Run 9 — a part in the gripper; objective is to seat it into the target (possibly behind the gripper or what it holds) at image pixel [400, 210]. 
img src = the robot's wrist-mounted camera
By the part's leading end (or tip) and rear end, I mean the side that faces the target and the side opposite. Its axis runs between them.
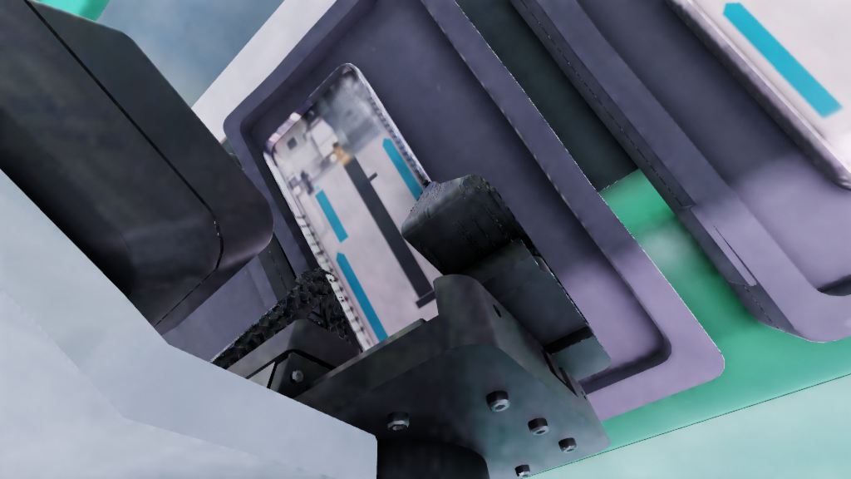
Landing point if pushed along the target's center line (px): [380, 228]
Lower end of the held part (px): [378, 228]
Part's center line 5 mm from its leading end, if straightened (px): [373, 228]
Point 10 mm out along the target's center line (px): [391, 208]
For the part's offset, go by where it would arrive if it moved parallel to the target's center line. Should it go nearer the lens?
Yes
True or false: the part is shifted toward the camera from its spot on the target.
False
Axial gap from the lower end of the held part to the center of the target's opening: 2 mm
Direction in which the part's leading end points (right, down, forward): [0.35, 0.00, 0.94]
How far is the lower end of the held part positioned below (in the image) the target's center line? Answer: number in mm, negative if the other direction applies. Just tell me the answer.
11
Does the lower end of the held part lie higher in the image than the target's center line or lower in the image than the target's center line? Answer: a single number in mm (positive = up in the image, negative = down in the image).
-11
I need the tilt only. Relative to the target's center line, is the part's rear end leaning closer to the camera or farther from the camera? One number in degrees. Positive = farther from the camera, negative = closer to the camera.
1
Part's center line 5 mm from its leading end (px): [373, 228]
